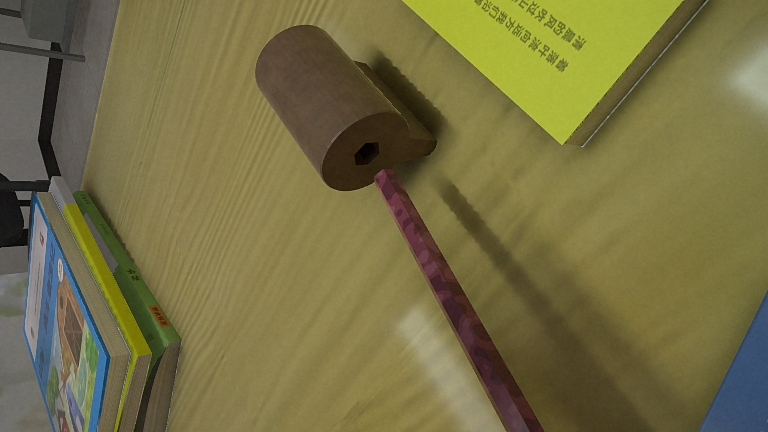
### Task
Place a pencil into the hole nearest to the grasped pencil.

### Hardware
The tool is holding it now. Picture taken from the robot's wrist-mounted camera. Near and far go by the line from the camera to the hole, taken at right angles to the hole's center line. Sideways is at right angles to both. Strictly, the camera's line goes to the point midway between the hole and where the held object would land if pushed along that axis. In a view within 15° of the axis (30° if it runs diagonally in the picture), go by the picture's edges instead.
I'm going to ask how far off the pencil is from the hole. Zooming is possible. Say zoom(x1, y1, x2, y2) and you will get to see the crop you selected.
zoom(320, 120, 470, 270)
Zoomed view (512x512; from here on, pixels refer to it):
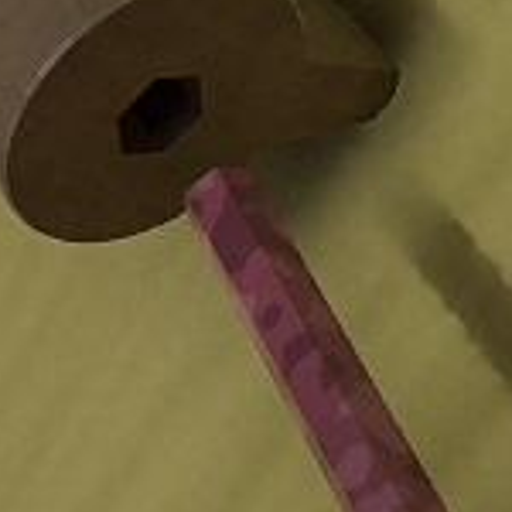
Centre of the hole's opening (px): (160, 115)
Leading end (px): (219, 194)
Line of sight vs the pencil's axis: 50°
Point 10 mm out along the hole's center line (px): (219, 190)
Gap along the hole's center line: 9 mm
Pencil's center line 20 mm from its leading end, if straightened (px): (347, 356)
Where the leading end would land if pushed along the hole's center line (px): (168, 130)

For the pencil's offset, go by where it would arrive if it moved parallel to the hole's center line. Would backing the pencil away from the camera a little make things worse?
Yes

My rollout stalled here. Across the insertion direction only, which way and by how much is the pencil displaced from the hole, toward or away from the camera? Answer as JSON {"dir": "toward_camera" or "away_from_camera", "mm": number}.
{"dir": "away_from_camera", "mm": 2}

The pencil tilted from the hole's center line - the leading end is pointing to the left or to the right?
Right

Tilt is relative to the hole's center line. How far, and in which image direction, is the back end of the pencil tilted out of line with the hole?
7° to the left

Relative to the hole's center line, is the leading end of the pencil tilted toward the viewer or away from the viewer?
Away
